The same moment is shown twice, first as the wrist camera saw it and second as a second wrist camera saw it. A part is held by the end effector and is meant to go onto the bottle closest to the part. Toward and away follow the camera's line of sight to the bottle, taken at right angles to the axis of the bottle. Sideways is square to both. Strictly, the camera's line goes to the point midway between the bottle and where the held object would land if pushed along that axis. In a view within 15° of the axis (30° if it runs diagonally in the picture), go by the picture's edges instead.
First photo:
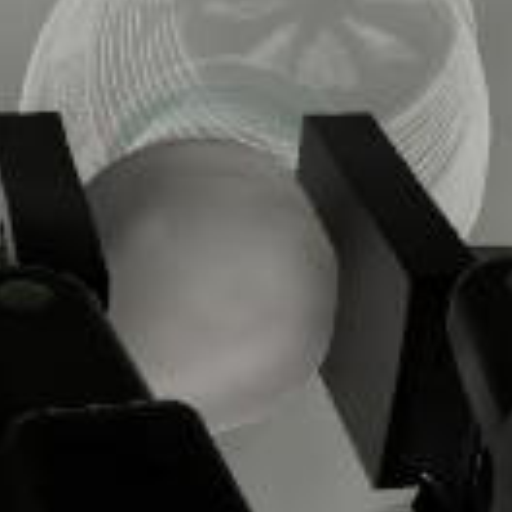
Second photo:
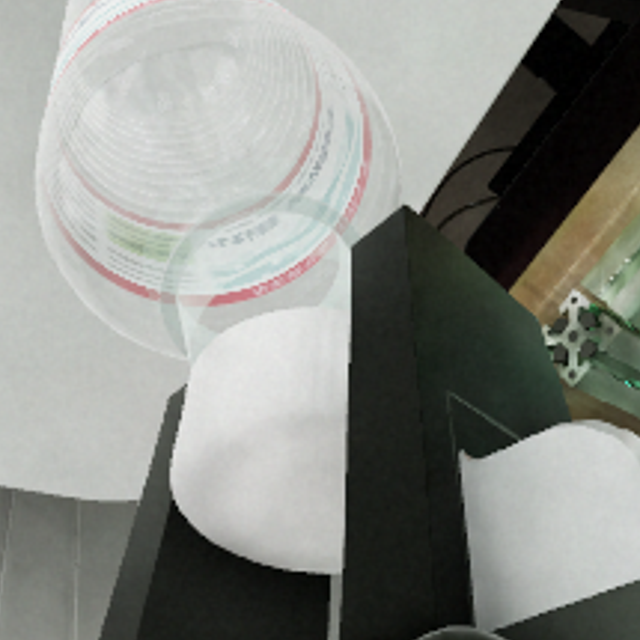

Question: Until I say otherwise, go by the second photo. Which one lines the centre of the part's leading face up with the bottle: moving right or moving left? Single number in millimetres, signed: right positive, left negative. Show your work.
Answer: Leading end at x=321, y=404, bottle at x=270, y=294
Gap along the axis ≈ 22.1 mm
Pushed straight on, it lands at x=273, y=291
Its miss has a component of 4.7 px right
Scale that way ≈ 7.62 px/mm
Offset = 4.7 / 7.62 = 0.6 mm
Final answer: -0.6
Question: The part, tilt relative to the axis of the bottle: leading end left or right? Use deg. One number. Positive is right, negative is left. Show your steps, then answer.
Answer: Leading end at x=321, y=404
10 mm back along its center line: x=316, y=493
If it were straight, that would be at x=352, y=479
The difference has a component of 38.8 px left
At about 11.09 px/mm, that's 38.8 / 11.09 = 3.5 mm
Its back end leans asin(3.5 / 10) = 20° that way, so its leading end points right
Final answer: 20
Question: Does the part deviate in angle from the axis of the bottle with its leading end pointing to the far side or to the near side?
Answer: Near side
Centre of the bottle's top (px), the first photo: x=218, y=208
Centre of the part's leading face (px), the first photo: x=185, y=265
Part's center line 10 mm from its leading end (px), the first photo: x=204, y=313
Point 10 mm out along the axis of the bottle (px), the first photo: x=207, y=233
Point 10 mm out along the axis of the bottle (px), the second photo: x=288, y=339
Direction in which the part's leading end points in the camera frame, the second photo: [0.05, -0.61, 0.79]
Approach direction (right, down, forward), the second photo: [-0.27, -0.47, 0.84]
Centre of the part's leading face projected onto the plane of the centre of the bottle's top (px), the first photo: x=212, y=206
